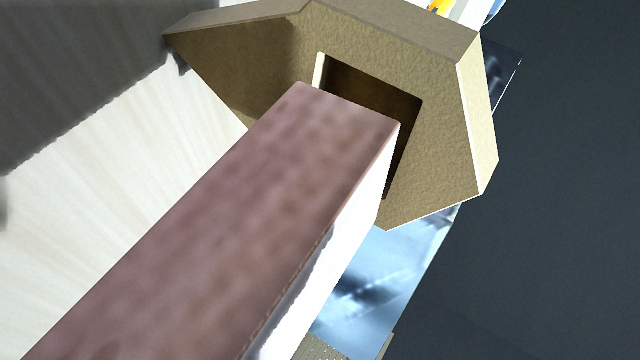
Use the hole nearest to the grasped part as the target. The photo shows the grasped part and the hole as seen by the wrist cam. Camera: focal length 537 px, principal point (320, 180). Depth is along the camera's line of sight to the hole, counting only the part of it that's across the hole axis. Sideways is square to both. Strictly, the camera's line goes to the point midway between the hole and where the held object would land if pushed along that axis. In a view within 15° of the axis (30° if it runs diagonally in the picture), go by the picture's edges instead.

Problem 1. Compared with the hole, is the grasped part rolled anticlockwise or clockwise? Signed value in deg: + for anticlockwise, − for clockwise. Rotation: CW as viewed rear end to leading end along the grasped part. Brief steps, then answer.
Across its leading end, its midline runs from (293, 133) to (387, 174)
Matched to the hole, that would run from (294, 131) to (387, 177)
So it's rolled about 4° anticlockwise
Answer: 4
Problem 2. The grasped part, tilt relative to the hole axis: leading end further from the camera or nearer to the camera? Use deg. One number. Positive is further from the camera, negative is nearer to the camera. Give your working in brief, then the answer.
Leading end at (339, 153)
50 mm back along its center line: (240, 284)
If it were straight, that would be at (236, 282)
The difference has a component of 0.9 px nearer to the camera
At about 1.92 px/mm, that's 0.9 / 1.92 = 0.5 mm
Its rear end leans asin(0.5 / 50) = 1° that way, so its leading end points further from the camera
Answer: 1
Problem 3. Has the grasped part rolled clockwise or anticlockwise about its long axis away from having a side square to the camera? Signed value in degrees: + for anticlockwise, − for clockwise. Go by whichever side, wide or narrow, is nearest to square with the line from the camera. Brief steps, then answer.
Across its leading end, its midline runs from (293, 133) to (387, 174)
Square to the camera, that would run from (297, 121) to (381, 186)
So it's rolled about 20° anticlockwise
Answer: 20
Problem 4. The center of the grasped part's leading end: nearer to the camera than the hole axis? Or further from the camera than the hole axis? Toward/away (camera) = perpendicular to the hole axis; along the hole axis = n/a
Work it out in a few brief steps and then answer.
Leading end at (339, 153), hole at (353, 131)
Gap along the axis ≈ 5.9 mm
Pushed straight in, it lands at (349, 142)
Its miss has a component of 11.2 px further from the camera
Scale that way ≈ 2.44 px/mm
Offset = 11.2 / 2.44 = 4.6 mm
Answer: Further
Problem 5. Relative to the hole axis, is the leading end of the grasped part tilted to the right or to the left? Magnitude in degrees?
1 degree left
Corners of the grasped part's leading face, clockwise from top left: (298, 77), (402, 119), (375, 220), (290, 180)
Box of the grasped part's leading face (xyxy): [290, 77, 402, 220]
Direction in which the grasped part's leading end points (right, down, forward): [0.47, -0.62, 0.63]
